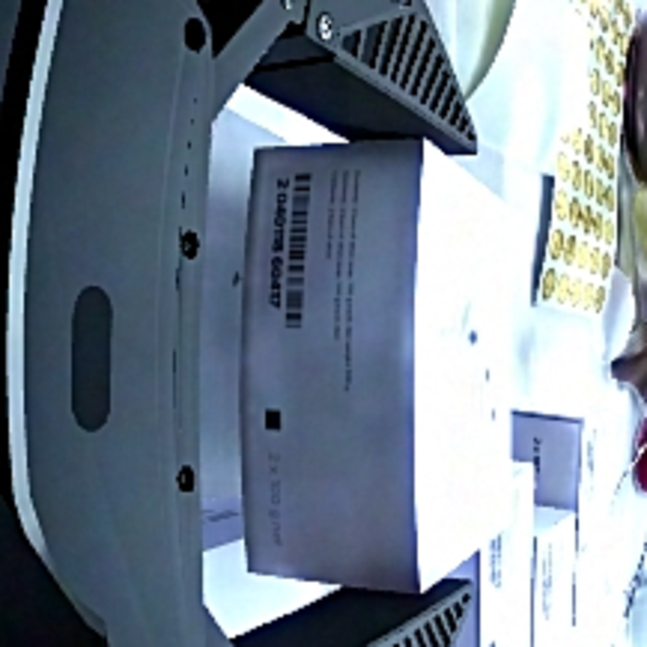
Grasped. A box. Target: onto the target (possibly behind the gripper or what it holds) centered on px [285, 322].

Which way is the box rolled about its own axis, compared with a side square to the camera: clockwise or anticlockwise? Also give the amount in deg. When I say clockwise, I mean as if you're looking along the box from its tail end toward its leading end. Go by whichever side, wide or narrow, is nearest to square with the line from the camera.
0°

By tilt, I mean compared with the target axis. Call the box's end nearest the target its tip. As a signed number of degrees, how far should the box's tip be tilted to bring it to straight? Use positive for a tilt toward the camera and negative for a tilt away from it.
-11°

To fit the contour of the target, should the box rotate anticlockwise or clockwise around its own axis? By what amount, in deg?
Clockwise, 4°

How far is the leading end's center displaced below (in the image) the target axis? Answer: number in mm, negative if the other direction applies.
10.0

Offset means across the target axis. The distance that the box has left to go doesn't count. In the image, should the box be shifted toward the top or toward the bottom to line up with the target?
Toward the top

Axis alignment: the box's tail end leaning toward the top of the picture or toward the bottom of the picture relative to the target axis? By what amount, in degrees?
Up, 5°

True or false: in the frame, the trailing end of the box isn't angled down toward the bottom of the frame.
True
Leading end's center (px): [320, 362]
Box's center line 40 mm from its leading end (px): [449, 366]
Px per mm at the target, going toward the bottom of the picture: 3.4
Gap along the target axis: 14.5 mm
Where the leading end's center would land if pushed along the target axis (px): [284, 356]
